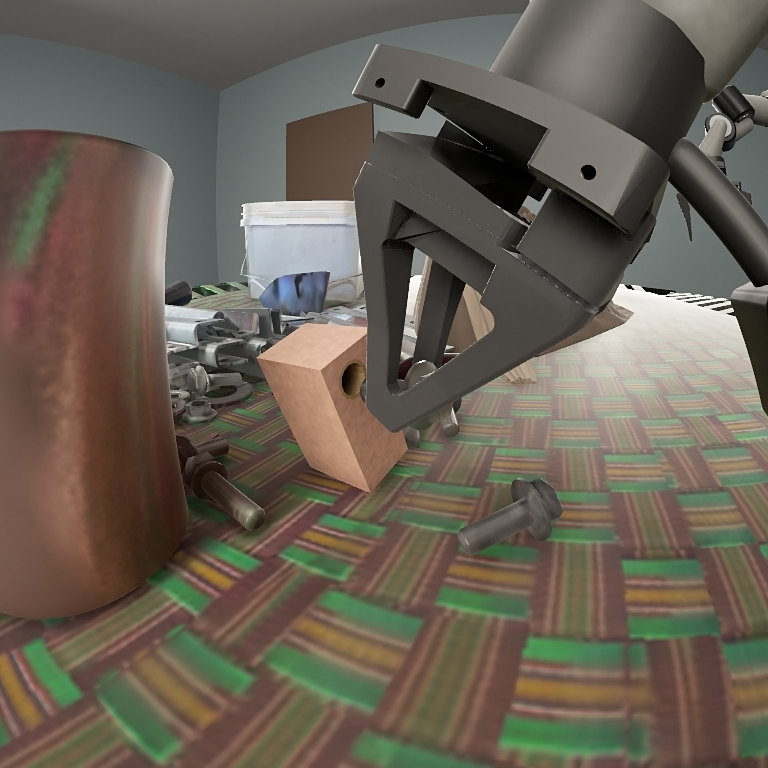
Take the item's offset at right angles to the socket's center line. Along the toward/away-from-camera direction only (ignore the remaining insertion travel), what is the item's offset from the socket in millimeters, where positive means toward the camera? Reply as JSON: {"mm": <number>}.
{"mm": -7.0}
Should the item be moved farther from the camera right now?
No
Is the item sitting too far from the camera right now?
Yes
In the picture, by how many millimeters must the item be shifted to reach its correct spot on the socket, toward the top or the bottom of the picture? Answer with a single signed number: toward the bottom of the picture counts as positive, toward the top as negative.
-3.1 mm
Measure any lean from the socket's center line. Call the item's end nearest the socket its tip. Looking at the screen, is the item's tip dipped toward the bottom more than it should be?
Yes
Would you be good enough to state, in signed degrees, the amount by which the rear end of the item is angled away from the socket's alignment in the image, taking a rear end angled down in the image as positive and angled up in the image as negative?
-5°
